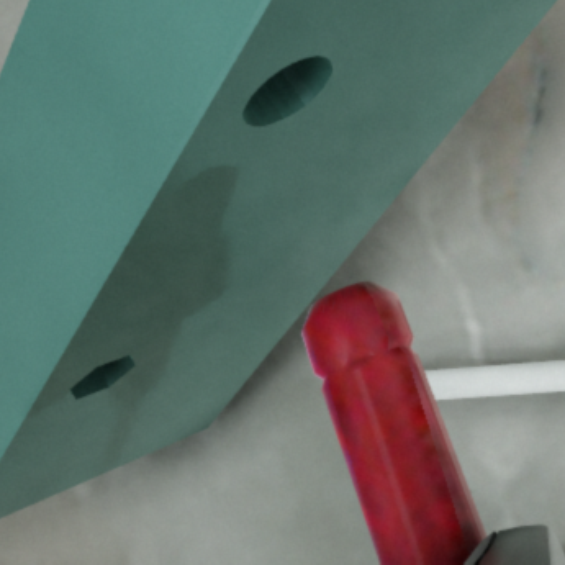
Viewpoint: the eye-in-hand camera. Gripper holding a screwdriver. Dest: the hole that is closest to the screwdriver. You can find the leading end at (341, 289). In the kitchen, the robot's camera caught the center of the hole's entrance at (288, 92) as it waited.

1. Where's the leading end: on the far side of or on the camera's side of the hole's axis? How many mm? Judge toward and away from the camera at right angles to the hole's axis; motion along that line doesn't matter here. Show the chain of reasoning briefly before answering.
Leading end at (341, 289), hole at (288, 92)
Gap along the axis ≈ 21.3 mm
Pushed straight in, it lands at (205, 84)
Its miss has a component of 51.9 px towards the camera
Scale that way ≈ 4.98 px/mm
Offset = 51.9 / 4.98 = 10.4 mm
Answer: 10.4 mm to the camera's side
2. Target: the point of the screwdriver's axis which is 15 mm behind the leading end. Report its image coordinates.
(407, 472)
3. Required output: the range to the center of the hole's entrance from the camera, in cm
11.1 cm
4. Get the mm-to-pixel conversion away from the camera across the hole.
4.5
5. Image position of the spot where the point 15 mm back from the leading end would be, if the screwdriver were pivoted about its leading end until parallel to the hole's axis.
(448, 450)
